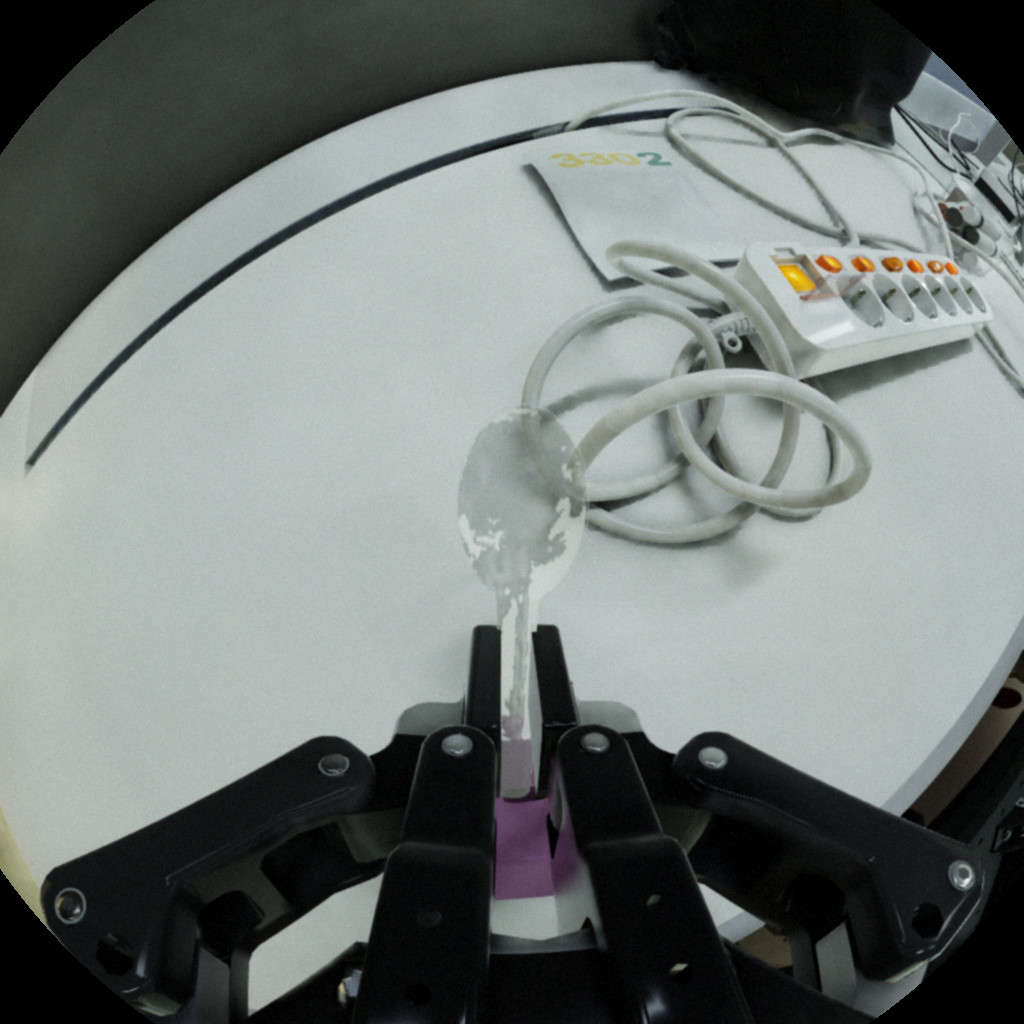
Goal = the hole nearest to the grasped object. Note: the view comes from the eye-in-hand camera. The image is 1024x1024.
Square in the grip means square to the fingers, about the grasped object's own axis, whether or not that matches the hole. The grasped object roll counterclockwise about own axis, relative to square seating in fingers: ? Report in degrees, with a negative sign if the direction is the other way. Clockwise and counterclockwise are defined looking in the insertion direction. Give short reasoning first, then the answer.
Across its leading end, its midline runs from (497, 794) to (523, 797)
Square in the fingers, that would run from (497, 795) to (523, 795)
So it's rolled about 8° clockwise
Final answer: -8
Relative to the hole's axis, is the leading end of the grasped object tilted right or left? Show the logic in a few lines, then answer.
Leading end at (510, 795)
50 mm back along its center line: (515, 687)
If it were straight, that would be at (470, 689)
The difference has a component of 43.0 px right
At about 3.85 px/mm, that's 43.0 / 3.85 = 11.2 mm
Its back end leans asin(11.2 / 50) = 13° that way, so its leading end points left
Final answer: Left
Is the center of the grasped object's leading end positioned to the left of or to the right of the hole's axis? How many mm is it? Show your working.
Leading end at (510, 795), hole at (526, 794)
Gap along the axis ≈ 0.5 mm
Pushed straight in, it lands at (510, 796)
Its miss has a component of 15.6 px left
Scale that way ≈ 3.04 px/mm
Offset = 15.6 / 3.04 = 5.1 mm
Final answer: 5.1 mm left
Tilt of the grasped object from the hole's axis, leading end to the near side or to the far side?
Far side
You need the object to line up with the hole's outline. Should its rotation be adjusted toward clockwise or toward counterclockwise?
It should be adjusted toward counterclockwise.
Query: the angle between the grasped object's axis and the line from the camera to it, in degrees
35
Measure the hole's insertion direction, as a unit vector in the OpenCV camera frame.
[0.20, 0.93, 0.29]
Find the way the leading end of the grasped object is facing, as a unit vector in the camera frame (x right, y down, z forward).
[-0.03, 0.95, 0.30]
